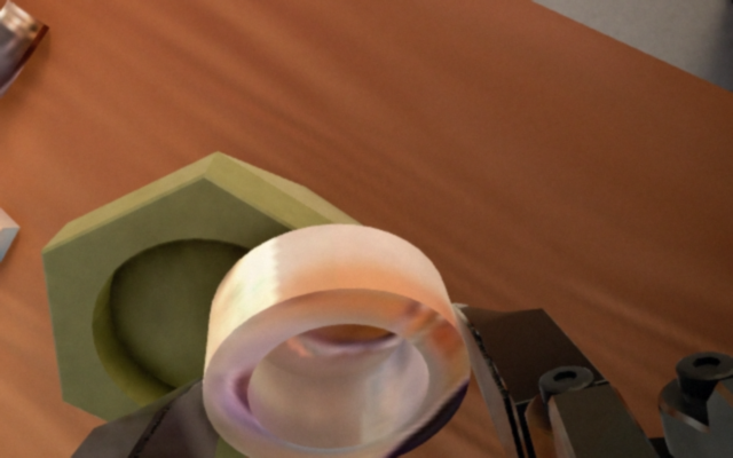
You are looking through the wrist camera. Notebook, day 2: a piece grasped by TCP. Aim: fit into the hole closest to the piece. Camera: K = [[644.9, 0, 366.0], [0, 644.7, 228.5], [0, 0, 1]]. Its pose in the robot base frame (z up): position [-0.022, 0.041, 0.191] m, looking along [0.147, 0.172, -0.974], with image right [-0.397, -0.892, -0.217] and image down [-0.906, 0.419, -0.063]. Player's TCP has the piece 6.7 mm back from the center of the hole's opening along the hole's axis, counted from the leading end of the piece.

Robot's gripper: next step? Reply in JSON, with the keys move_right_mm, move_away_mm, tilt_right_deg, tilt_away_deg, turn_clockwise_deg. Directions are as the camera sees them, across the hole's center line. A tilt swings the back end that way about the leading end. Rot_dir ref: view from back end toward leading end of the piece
{"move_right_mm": -25.1, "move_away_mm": 14.9, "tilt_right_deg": -8, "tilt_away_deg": -8, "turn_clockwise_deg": 0}

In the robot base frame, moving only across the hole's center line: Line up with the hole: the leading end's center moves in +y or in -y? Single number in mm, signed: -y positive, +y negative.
-28.8

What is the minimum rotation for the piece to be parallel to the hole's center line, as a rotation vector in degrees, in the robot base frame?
[-1, 12, 0]

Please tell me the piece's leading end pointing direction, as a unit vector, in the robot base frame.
[0.68, 0.02, -0.73]
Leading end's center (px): (331, 321)
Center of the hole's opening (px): (208, 340)
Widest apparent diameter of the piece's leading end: 238 px
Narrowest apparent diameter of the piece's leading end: 176 px
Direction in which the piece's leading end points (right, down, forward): [-0.13, -0.57, 0.81]
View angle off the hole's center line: 37°
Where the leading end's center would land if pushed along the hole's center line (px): (332, 305)
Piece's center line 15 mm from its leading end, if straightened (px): (329, 366)
